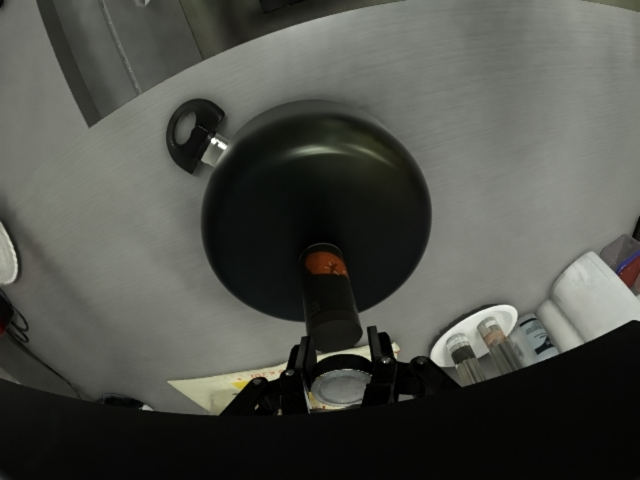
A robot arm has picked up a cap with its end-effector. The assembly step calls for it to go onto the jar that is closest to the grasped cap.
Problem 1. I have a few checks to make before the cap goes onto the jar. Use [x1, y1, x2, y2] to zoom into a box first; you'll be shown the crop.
[270, 280, 410, 420]
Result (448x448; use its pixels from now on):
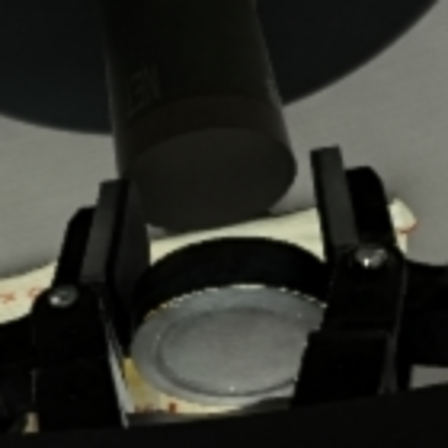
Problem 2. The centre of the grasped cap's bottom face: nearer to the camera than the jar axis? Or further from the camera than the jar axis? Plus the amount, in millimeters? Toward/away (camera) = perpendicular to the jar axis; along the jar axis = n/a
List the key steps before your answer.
Leading end at (234, 301), jar at (208, 184)
Gap along the axis ≈ 34.2 mm
Pushed straight on, it lands at (208, 166)
Its miss has a component of 18.1 px nearer to the camera
Scale that way ≈ 2.57 px/mm
Offset = 18.1 / 2.57 = 7.0 mm
So: nearer, 7.0 mm
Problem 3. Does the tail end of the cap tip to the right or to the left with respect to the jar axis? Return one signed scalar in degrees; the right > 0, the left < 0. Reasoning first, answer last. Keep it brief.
Leading end at (234, 301)
10 mm back along its center line: (237, 342)
If it were straight, that would be at (243, 345)
The difference has a component of 5.5 px to the left
At about 5.29 px/mm, that's 5.5 / 5.29 = 1.0 mm
Its tail end leans asin(1.0 / 10) = 6° that way, so its leading end points to the right
So: -6
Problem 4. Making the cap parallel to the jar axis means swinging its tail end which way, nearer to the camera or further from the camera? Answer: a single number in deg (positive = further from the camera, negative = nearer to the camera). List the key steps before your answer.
Leading end at (234, 301)
10 mm back along its center line: (237, 342)
If it were straight, that would be at (243, 345)
The difference has a component of 3.5 px nearer to the camera
At about 2.14 px/mm, that's 3.5 / 2.14 = 1.6 mm
Its tail end leans asin(1.6 / 10) = 9° that way, so its leading end points further from the camera
So: +9
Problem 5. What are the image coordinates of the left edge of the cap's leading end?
(132, 310)
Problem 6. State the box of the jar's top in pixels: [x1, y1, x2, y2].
[118, 128, 295, 233]
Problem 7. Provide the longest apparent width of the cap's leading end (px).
206 px
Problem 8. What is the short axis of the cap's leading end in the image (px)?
120 px
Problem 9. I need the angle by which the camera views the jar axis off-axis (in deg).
55°
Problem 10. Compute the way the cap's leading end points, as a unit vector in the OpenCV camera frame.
[0.01, -0.46, 0.89]
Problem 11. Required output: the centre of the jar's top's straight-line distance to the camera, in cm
21.9 cm
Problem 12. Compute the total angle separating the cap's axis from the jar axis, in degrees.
11°
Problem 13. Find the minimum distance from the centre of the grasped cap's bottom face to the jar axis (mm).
7.1 mm
